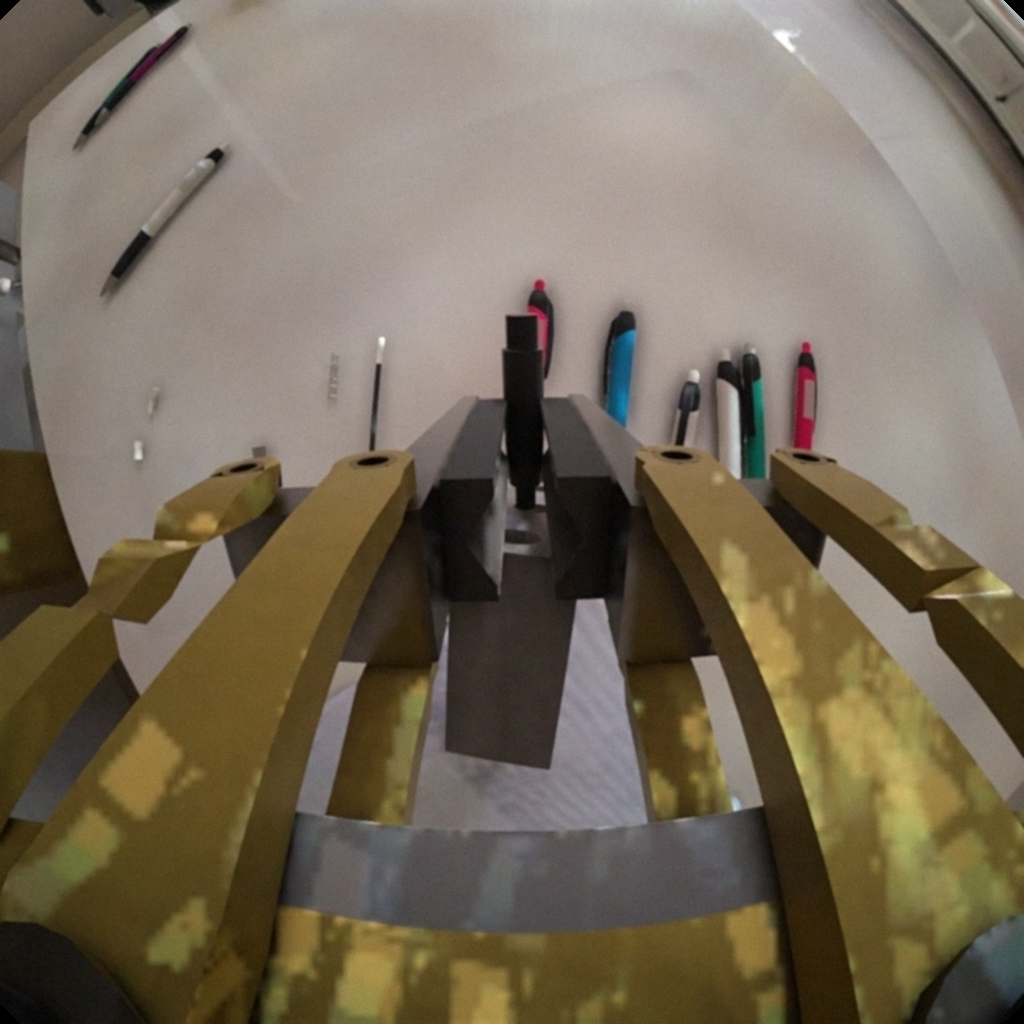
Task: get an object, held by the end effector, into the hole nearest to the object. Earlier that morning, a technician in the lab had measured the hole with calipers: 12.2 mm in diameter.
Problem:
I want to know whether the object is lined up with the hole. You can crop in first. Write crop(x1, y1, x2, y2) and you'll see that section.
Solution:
crop(420, 330, 620, 530)
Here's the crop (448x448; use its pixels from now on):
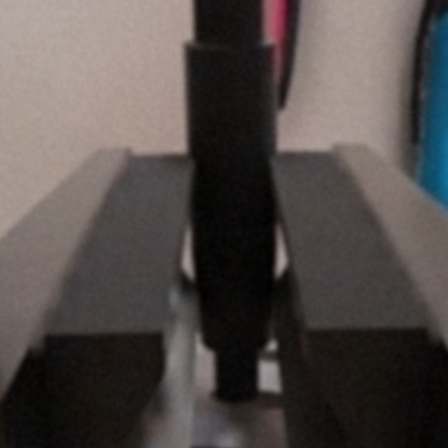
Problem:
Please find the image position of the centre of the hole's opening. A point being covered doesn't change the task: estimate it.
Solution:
[254, 398]
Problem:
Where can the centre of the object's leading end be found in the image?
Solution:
[237, 393]
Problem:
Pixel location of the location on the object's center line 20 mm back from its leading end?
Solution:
[234, 246]
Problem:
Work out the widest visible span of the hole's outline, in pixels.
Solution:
94 px
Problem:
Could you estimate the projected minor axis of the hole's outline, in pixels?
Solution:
21 px
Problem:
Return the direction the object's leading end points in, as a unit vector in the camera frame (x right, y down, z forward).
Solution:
[0.03, 0.89, 0.45]
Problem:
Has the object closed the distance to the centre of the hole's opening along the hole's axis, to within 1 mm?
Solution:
Yes
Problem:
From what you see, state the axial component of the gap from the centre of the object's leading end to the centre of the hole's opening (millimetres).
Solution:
0.8 mm
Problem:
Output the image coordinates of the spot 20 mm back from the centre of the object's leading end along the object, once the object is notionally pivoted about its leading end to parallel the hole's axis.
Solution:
[251, 239]
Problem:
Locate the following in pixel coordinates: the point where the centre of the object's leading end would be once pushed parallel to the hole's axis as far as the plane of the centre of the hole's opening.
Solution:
[236, 400]
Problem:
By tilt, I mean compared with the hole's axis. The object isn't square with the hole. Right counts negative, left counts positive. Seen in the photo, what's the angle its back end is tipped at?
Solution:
6°
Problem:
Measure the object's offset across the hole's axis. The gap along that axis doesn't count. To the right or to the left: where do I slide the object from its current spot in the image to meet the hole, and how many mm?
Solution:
To the right, 2.3 mm
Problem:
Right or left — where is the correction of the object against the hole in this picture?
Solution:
Right
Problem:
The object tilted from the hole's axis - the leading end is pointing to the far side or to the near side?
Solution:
Far side
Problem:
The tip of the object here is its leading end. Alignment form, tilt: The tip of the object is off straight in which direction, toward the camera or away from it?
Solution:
The tip is off straight by 13° away from the camera.
